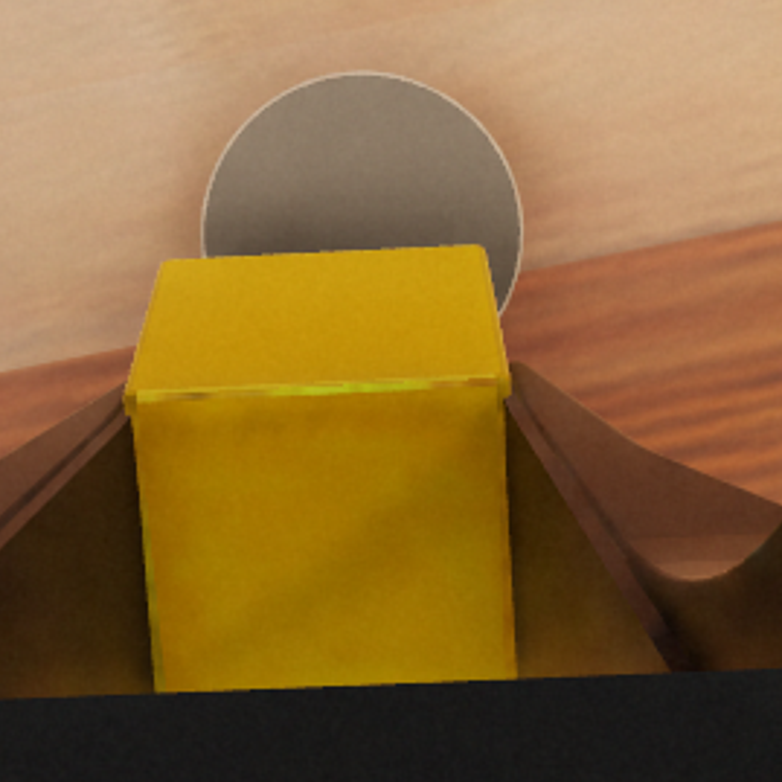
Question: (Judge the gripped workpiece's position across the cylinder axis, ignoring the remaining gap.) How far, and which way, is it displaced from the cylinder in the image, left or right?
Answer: 2.8 mm left
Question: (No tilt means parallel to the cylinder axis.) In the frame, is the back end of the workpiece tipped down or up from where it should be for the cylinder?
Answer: down
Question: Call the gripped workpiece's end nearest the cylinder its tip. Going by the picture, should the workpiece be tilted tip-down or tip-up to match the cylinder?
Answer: tip-down
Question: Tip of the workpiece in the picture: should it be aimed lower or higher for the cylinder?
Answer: lower
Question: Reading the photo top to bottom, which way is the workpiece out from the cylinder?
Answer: Toward the bottom
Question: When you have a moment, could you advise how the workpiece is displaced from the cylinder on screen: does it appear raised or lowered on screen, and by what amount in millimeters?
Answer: Lowered, 15.2 mm
